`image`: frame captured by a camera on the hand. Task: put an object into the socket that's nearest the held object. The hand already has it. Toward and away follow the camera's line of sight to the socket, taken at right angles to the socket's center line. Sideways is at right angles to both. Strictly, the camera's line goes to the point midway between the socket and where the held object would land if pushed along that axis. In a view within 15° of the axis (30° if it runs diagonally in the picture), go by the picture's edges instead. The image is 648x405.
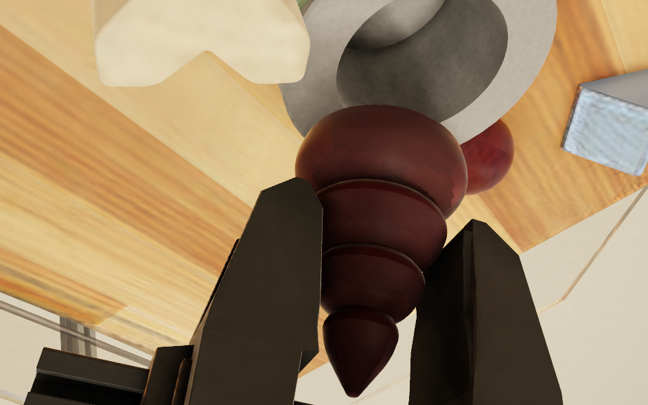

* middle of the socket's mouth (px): [423, 65]
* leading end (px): [384, 146]
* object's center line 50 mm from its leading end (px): [354, 382]
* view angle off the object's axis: 53.4°
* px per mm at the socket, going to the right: 4.7
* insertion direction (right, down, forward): [-0.27, -0.76, 0.59]
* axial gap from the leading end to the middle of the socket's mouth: 16 mm
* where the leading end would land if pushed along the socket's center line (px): [361, 94]
